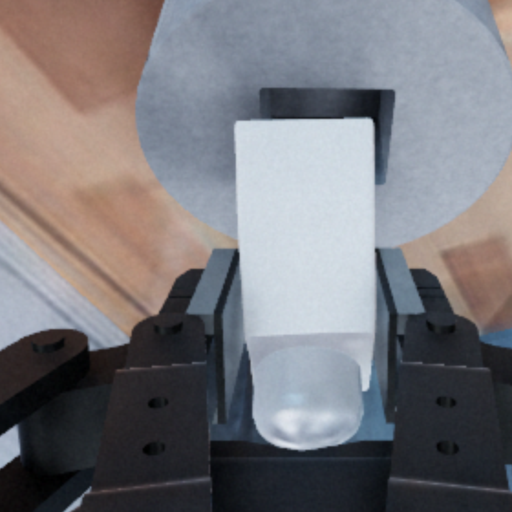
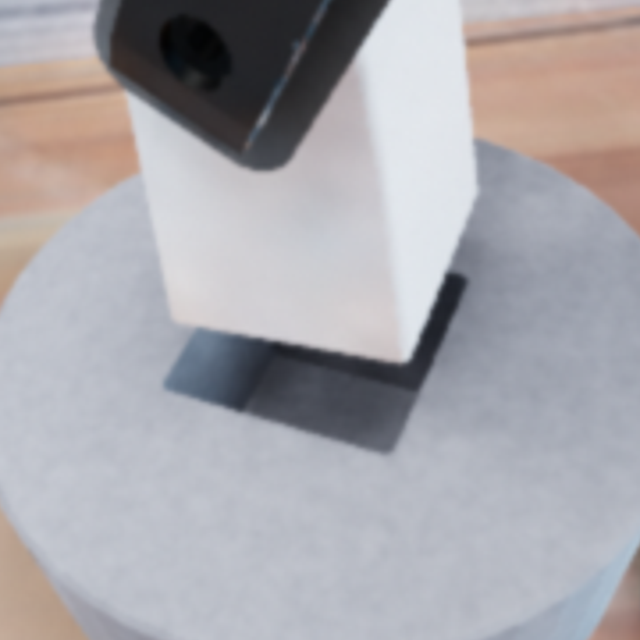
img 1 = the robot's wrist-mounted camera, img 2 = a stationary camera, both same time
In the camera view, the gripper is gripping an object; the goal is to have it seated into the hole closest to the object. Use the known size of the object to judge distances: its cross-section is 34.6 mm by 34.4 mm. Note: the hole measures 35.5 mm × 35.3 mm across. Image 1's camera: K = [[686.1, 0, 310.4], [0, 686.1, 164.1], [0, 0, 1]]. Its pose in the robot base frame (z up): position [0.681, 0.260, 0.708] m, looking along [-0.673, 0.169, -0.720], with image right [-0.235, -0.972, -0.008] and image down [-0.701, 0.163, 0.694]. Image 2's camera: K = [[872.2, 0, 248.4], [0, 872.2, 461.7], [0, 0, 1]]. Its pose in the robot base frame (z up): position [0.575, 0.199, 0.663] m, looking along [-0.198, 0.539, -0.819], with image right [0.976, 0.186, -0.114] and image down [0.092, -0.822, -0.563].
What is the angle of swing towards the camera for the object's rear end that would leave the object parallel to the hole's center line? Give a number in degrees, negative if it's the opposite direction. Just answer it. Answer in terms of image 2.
1
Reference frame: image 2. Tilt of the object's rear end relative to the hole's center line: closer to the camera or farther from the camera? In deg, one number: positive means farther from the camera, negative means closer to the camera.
1
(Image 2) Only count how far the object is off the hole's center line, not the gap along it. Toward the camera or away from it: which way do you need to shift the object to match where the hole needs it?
Toward
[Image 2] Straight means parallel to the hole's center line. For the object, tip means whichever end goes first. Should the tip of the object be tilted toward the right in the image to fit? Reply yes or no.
no
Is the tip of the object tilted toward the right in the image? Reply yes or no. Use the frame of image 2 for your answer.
yes
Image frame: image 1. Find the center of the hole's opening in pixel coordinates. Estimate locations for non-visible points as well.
[326, 139]
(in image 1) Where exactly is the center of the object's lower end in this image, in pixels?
[306, 164]
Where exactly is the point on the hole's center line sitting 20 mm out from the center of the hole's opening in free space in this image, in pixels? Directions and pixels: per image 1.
[326, 192]
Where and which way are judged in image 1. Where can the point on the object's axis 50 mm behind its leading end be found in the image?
[305, 335]
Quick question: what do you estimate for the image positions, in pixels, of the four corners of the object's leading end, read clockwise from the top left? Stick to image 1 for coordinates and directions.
[234, 119], [373, 115], [369, 203], [248, 206]
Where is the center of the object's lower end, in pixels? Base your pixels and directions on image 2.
[327, 257]
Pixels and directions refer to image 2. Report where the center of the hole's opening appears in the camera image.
[318, 331]
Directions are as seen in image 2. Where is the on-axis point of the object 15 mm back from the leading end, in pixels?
[314, 169]
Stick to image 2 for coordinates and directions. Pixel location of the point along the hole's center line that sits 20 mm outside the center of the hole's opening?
[310, 225]
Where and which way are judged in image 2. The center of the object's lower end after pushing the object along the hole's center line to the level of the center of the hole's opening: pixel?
[329, 305]
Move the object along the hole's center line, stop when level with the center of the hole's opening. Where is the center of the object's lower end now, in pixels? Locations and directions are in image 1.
[306, 140]
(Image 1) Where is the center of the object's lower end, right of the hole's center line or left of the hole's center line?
left
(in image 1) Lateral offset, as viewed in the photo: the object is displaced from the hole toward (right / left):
Left
